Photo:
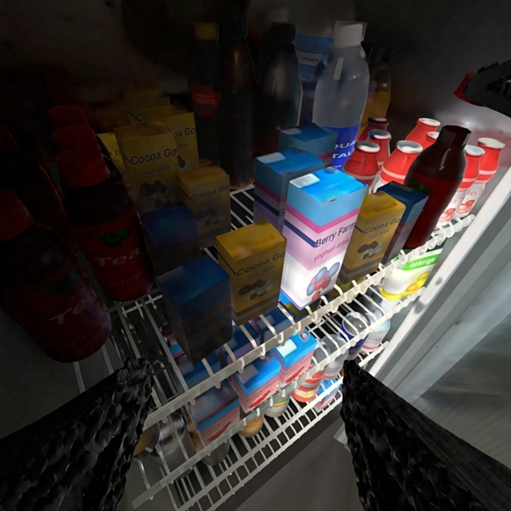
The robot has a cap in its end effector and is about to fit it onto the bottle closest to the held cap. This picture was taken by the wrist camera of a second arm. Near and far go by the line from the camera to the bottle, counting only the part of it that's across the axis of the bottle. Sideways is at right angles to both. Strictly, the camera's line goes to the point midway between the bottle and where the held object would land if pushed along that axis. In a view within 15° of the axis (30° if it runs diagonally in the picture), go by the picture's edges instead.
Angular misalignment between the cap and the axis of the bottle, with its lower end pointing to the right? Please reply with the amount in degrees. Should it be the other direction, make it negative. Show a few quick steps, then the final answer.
Lower end at (471, 98)
10 mm back along its center line: (480, 86)
If it were straight, that would be at (478, 85)
The difference has a component of 2.4 px to the right
At about 1.37 px/mm, that's 2.4 / 1.37 = 1.8 mm
Its top leans asin(1.8 / 10) = 10° that way, so its lower end points to the left
=> -10
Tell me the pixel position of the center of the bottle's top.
(456, 129)
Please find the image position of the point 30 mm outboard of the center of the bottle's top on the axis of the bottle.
(474, 93)
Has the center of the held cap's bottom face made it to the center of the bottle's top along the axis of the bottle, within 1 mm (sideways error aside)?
No
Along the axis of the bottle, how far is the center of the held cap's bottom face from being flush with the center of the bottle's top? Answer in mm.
26.1 mm
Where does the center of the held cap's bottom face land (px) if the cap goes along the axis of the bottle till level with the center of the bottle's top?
(455, 129)
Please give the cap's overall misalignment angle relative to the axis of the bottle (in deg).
10
